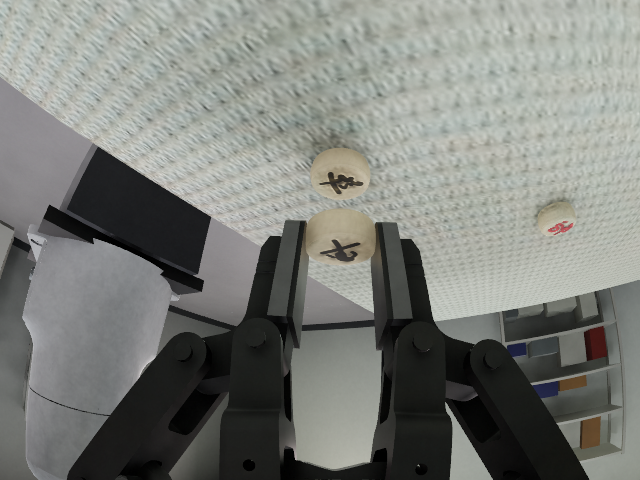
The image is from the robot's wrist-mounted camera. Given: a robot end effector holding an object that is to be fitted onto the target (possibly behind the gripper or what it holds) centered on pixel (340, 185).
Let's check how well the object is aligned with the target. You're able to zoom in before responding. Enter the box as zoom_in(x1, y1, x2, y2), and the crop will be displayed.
zoom_in(240, 90, 450, 300)
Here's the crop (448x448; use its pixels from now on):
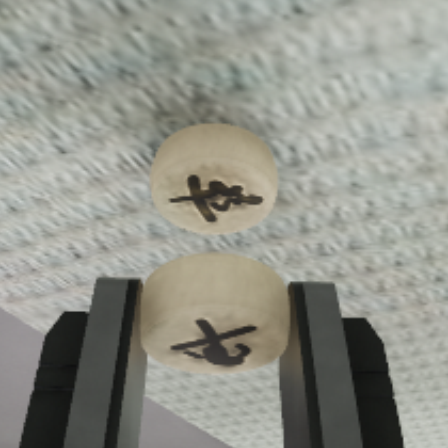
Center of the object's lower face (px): (214, 289)
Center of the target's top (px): (213, 202)
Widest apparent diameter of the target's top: 122 px
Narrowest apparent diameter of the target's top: 74 px
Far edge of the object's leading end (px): (213, 322)
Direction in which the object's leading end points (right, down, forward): [0.04, -0.88, 0.47]
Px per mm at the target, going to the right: 5.2
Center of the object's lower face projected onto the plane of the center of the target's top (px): (217, 182)
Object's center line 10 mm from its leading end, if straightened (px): (213, 343)
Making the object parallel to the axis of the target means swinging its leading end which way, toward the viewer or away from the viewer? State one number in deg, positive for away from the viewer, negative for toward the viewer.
-1.2
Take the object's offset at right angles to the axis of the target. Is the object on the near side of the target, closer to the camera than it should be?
Yes
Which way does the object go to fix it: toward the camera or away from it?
Away from the camera, 6.4 mm.
